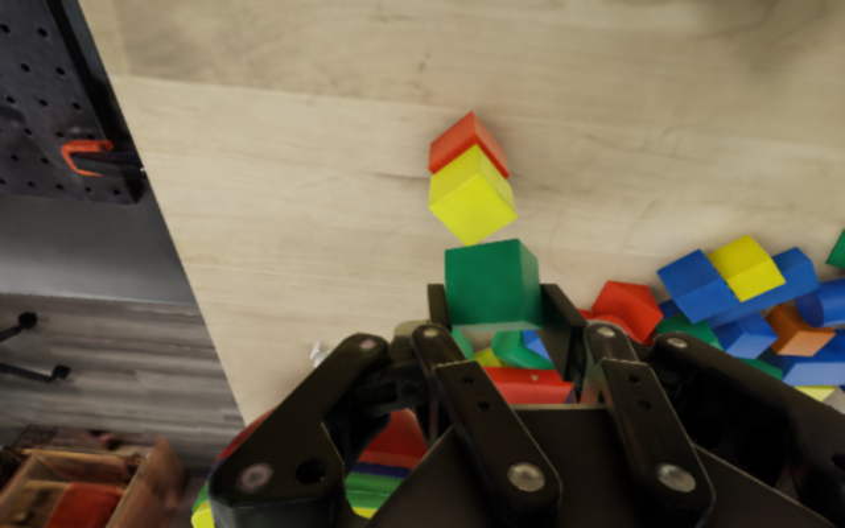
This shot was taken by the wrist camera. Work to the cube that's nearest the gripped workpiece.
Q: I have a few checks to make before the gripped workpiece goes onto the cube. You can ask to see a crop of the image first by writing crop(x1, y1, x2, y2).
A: crop(340, 110, 620, 390)
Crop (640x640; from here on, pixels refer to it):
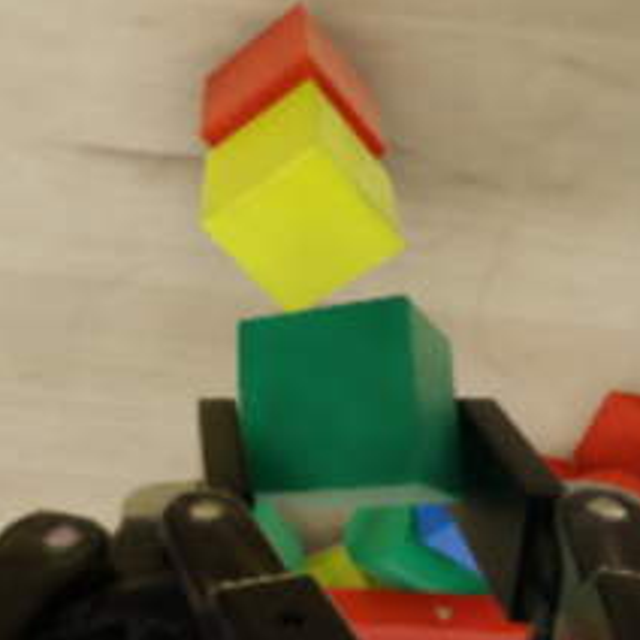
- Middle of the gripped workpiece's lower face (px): (347, 329)
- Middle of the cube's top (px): (303, 237)
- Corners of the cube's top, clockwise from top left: (198, 226), (319, 142), (407, 249), (290, 320)
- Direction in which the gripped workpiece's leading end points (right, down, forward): [-0.01, -0.97, 0.26]
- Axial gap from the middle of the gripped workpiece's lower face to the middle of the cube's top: 30 mm
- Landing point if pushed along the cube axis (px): (335, 235)
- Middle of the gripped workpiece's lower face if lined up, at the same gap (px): (311, 332)

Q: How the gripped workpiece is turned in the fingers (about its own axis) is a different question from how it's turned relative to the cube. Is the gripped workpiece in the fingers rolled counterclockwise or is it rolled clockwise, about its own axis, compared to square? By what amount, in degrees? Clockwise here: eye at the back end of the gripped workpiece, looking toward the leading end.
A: Counterclockwise, 29 degrees

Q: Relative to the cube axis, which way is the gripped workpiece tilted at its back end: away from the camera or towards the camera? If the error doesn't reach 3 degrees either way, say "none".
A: Away

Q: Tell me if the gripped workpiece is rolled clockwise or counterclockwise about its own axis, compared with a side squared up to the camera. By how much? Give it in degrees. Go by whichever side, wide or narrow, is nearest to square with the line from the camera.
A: Counterclockwise, 18 degrees

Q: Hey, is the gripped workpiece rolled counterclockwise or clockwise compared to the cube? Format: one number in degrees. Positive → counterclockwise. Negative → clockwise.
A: -13

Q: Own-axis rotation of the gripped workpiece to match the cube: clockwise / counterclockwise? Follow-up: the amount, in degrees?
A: Counterclockwise, 13 degrees

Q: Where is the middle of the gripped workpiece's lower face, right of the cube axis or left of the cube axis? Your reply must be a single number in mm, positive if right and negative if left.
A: 6

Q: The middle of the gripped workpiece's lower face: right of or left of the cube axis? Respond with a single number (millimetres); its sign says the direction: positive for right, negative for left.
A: 6
